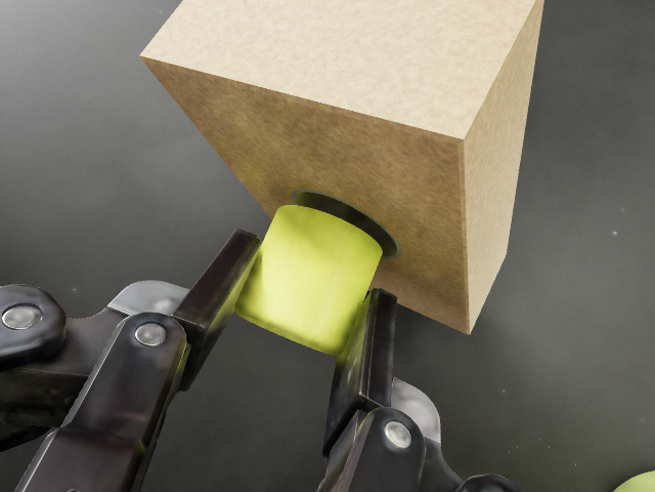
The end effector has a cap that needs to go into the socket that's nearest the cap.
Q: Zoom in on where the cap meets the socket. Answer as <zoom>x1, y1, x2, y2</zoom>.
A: <zoom>160, 170, 450, 460</zoom>
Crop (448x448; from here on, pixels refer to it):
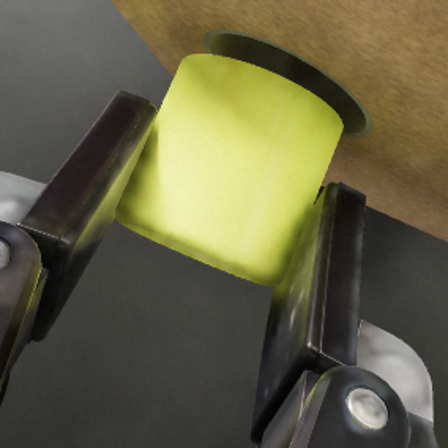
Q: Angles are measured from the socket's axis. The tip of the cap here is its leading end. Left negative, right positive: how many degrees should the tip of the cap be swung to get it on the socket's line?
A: 6.6°
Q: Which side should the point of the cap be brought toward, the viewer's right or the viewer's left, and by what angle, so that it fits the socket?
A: The viewer's right, 6.6°
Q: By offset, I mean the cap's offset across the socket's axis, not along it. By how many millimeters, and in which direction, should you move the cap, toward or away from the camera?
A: 1 mm away from the camera
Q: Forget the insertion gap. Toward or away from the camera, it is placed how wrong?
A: Too much toward the camera
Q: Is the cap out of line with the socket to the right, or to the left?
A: left
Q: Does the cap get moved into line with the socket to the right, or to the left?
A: right
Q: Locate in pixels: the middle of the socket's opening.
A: (286, 86)
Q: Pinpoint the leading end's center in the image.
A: (261, 96)
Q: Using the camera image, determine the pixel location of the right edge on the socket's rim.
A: (362, 130)
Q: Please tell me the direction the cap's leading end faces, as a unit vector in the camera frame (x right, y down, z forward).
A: [0.38, -0.89, 0.25]
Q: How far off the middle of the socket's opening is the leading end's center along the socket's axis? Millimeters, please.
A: 4 mm
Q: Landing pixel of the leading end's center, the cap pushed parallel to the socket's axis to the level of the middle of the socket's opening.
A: (273, 76)
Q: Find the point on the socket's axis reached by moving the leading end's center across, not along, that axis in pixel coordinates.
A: (274, 106)
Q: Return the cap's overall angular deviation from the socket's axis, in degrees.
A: 6.6°
